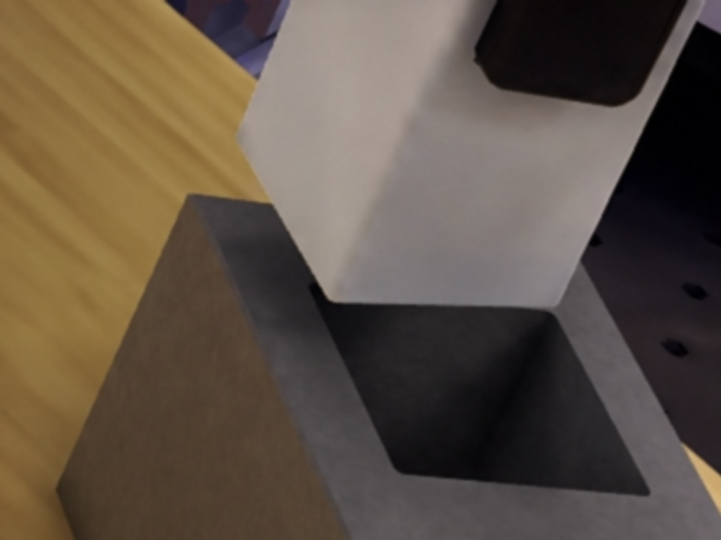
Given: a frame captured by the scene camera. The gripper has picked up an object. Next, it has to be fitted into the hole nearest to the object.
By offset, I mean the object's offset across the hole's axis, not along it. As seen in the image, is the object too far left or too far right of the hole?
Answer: Too far left
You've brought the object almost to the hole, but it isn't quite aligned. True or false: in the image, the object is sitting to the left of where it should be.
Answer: True
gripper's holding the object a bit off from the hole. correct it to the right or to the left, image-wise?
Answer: to the right
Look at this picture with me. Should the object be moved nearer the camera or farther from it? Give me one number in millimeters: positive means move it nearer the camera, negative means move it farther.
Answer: +8.1 mm
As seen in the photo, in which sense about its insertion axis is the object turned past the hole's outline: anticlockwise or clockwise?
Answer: anticlockwise
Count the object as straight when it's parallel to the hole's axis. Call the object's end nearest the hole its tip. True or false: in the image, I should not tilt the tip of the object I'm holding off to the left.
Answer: False
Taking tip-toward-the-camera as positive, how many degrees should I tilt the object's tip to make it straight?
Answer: 2 degrees
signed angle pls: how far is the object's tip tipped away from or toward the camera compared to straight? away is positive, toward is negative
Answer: +2°
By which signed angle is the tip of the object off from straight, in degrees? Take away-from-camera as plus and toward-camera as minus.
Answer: +2°
